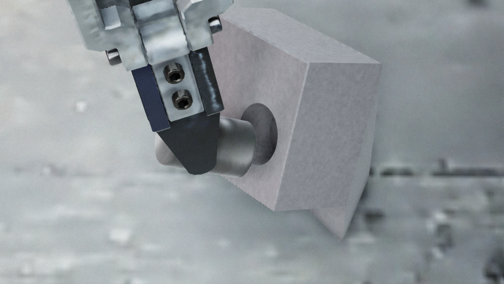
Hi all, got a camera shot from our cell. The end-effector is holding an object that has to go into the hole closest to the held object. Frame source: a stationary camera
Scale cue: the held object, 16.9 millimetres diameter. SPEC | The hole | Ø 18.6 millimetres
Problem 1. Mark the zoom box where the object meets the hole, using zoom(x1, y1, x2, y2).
zoom(210, 50, 350, 190)
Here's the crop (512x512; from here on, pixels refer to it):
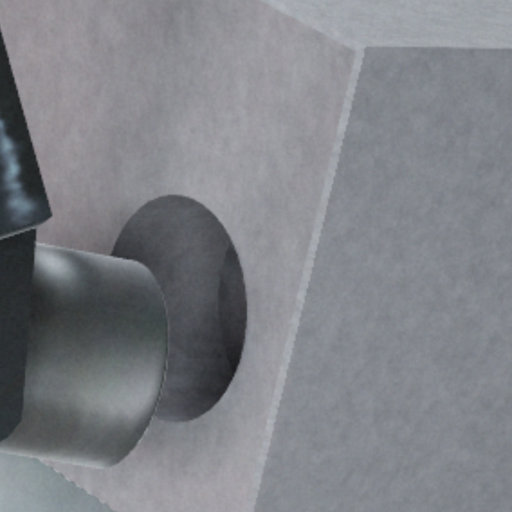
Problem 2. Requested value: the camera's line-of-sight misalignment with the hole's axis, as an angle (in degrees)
50.9°
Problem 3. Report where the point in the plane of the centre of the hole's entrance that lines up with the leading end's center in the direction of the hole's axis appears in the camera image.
[191, 363]
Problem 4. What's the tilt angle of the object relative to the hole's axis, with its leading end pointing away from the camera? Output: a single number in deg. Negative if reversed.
-11.5
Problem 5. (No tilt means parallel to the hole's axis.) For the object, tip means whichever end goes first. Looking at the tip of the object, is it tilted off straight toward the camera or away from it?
Toward
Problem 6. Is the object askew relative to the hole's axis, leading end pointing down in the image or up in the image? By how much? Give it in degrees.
Down, 10.5°
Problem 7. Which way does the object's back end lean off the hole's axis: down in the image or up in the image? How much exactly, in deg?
Up, 10.5°
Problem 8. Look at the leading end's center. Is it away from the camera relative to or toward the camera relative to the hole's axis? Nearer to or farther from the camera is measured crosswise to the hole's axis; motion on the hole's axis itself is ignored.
Toward
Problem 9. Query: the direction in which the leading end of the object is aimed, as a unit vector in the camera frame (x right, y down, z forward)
[0.88, 0.16, 0.45]
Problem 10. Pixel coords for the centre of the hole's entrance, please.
[173, 308]
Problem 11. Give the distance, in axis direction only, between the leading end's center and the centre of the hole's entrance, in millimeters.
7.2 mm
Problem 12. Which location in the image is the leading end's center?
[122, 365]
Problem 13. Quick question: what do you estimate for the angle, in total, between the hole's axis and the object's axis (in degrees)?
15.5°
